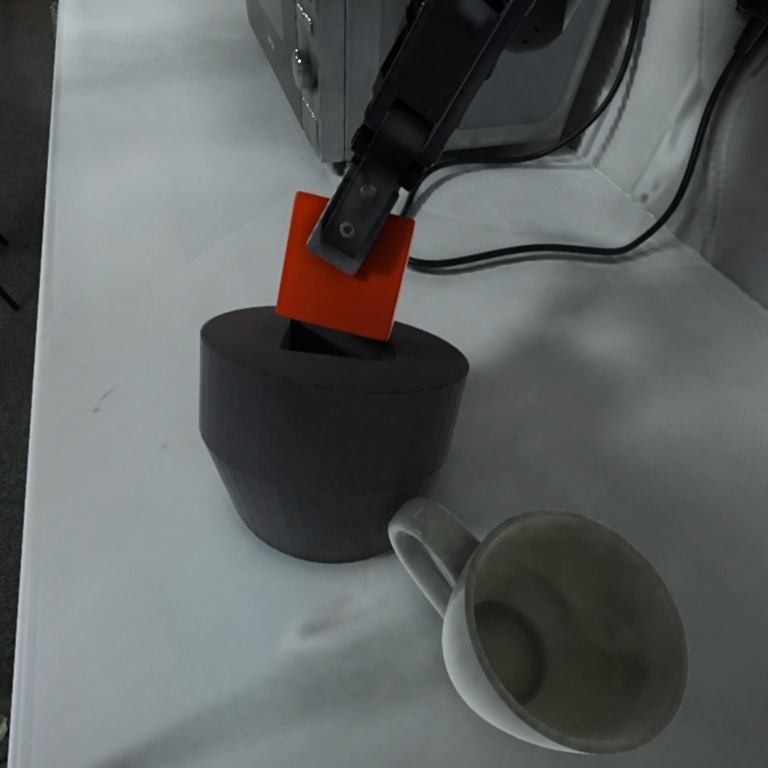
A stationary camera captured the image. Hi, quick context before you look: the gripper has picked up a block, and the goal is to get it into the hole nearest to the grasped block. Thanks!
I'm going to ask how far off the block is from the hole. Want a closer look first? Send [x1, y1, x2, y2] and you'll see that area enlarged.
[240, 200, 450, 410]
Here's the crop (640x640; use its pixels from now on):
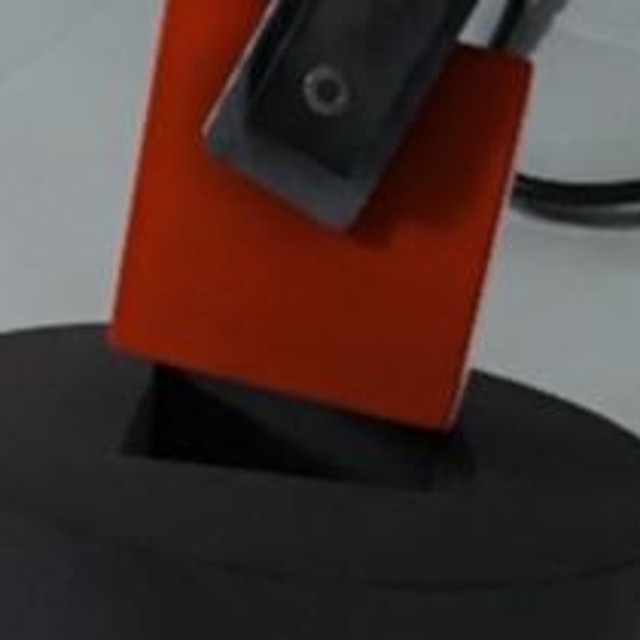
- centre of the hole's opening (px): (306, 423)
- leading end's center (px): (304, 373)
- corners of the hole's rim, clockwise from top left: (155, 360), (451, 399), (487, 500), (117, 454)
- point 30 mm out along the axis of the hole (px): (331, 229)
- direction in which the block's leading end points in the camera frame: [-0.23, 0.94, 0.24]
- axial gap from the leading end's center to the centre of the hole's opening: 7 mm
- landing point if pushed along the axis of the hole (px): (298, 419)
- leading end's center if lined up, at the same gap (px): (312, 377)
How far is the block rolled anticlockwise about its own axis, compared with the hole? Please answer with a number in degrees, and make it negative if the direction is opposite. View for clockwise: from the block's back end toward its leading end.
-10
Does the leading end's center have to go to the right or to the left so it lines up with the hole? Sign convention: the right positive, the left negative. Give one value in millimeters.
1
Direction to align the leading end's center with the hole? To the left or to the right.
right
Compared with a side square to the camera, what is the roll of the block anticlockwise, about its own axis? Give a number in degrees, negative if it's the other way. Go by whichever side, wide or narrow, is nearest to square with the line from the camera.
-7
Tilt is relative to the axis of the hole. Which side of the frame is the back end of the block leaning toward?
Right
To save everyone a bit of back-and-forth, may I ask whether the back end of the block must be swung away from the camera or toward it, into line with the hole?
Toward
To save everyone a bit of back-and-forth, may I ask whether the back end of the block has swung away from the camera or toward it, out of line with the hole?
Away
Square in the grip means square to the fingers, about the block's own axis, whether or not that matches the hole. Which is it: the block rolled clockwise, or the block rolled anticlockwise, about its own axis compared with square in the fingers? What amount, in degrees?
11 degrees clockwise
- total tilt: 8 degrees
